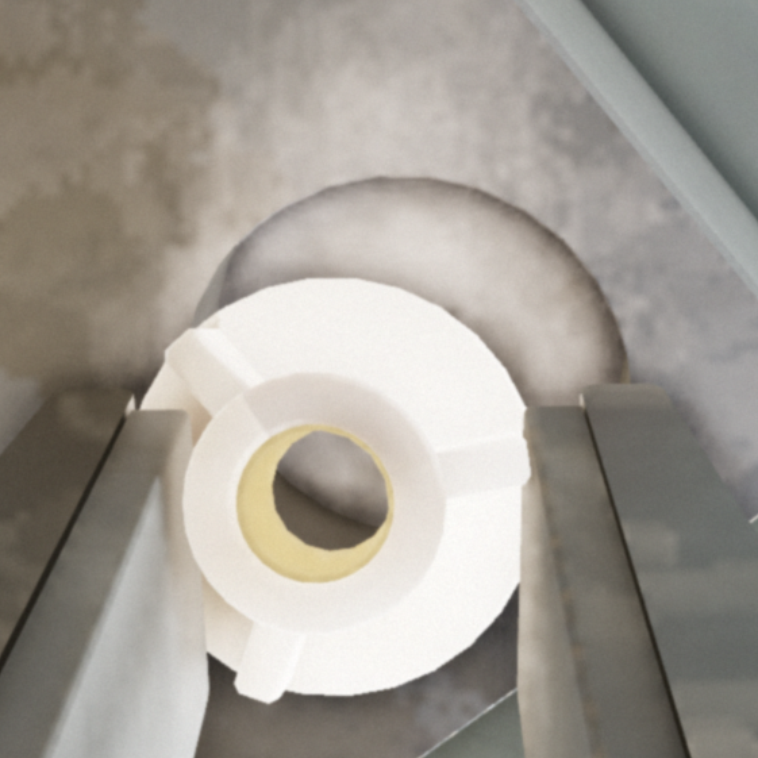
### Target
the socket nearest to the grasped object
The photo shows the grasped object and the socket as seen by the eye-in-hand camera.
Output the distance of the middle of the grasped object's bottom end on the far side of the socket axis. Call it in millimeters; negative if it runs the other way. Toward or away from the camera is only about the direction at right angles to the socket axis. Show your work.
Leading end at (334, 488), socket at (403, 401)
Gap along the axis ≈ 8.0 mm
Pushed straight in, it lands at (351, 438)
Its miss has a component of 50.3 px further from the camera
Scale that way ≈ 15.05 px/mm
Offset = 50.3 / 15.05 = 3.3 mm
=> 3.3
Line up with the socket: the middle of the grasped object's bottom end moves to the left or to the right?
right
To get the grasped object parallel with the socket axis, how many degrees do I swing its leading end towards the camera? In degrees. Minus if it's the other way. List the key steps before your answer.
Leading end at (334, 488)
10 mm back along its center line: (324, 496)
If it were straight, that would be at (310, 561)
The difference has a component of 61.0 px nearer to the camera
At about 17.1 px/mm, that's 61.0 / 17.1 = 3.6 mm
Its rear end leans asin(3.6 / 10) = 21° that way, so its leading end points further from the camera
=> 21
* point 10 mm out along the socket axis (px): (387, 462)
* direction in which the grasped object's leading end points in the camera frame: [0.02, -0.13, 0.99]
